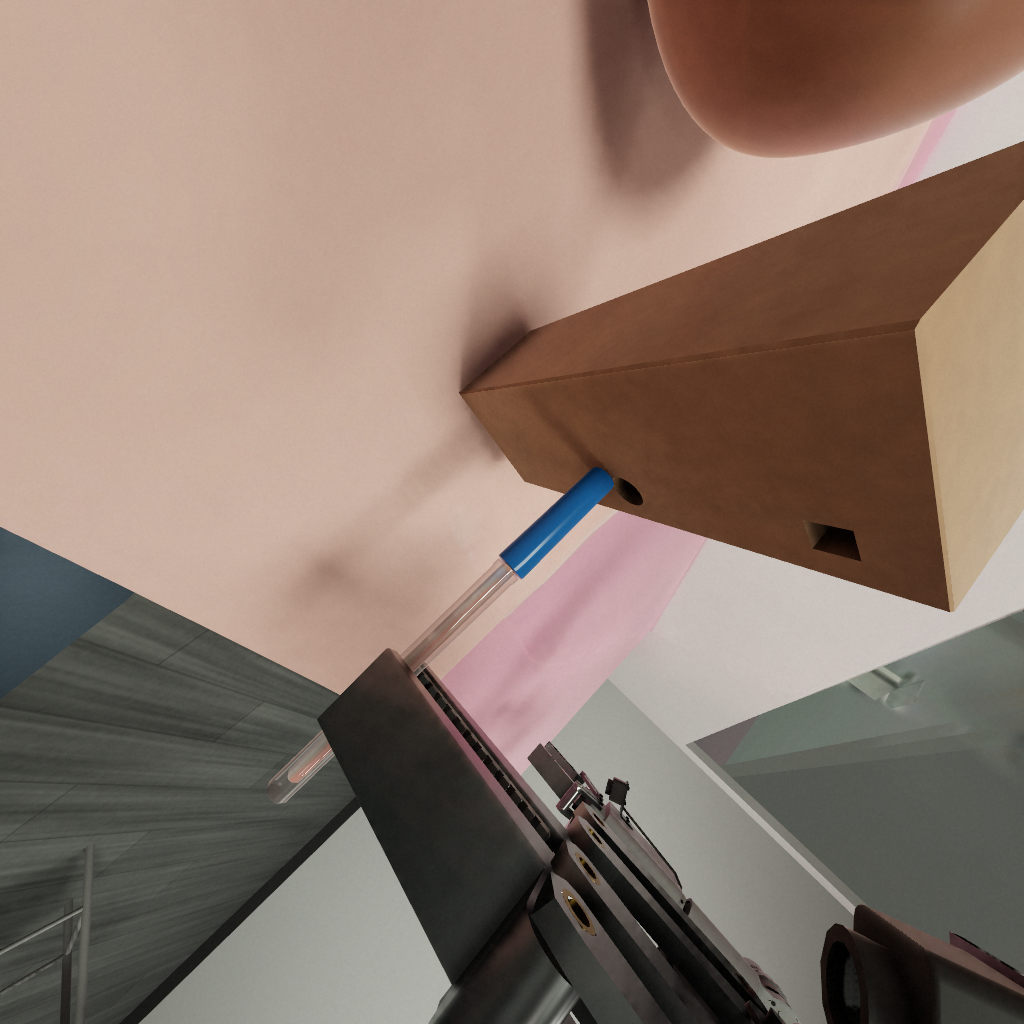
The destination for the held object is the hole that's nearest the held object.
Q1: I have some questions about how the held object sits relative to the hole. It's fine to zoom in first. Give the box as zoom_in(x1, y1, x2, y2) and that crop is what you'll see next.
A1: zoom_in(520, 400, 670, 550)
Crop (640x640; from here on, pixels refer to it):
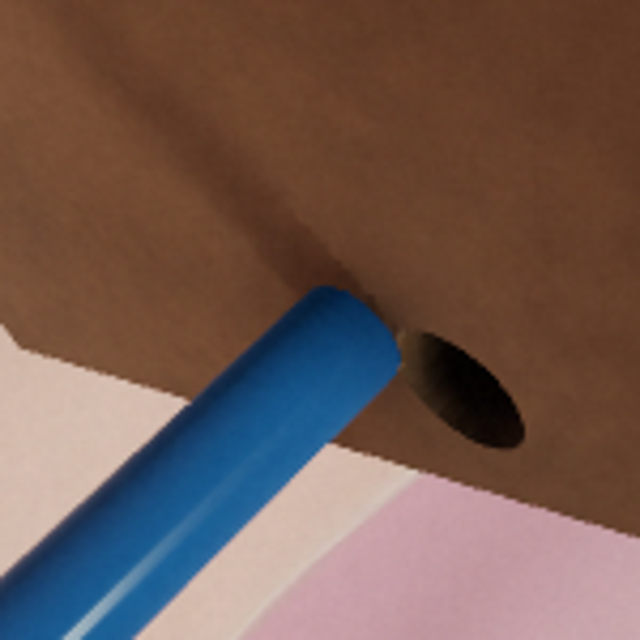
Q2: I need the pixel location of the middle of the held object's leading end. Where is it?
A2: [360, 325]
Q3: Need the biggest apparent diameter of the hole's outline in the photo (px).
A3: 166
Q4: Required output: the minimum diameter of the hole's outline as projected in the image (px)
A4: 68
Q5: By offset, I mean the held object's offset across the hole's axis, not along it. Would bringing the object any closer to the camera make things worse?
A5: No
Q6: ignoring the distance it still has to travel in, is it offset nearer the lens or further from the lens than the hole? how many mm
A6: further from the lens, 2.7 mm
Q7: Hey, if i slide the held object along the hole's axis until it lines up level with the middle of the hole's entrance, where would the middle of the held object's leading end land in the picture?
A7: [361, 323]
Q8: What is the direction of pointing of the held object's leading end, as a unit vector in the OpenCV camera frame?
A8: [0.72, -0.67, 0.18]
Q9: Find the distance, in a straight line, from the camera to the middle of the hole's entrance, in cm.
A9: 12.7 cm
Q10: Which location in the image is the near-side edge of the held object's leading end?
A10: [376, 306]
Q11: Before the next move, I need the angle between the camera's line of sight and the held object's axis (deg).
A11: 67
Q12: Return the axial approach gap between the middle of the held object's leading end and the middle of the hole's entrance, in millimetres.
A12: 0.2
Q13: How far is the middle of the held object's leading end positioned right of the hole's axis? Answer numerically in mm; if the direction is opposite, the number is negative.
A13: -8.2
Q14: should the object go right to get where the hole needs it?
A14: yes
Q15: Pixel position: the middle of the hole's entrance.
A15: [457, 390]
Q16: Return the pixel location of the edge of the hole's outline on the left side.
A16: [396, 335]
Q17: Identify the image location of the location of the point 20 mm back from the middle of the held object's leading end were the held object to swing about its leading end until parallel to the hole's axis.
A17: [173, 513]
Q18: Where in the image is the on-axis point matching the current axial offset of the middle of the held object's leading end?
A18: [455, 392]
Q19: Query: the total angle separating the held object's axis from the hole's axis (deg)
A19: 1
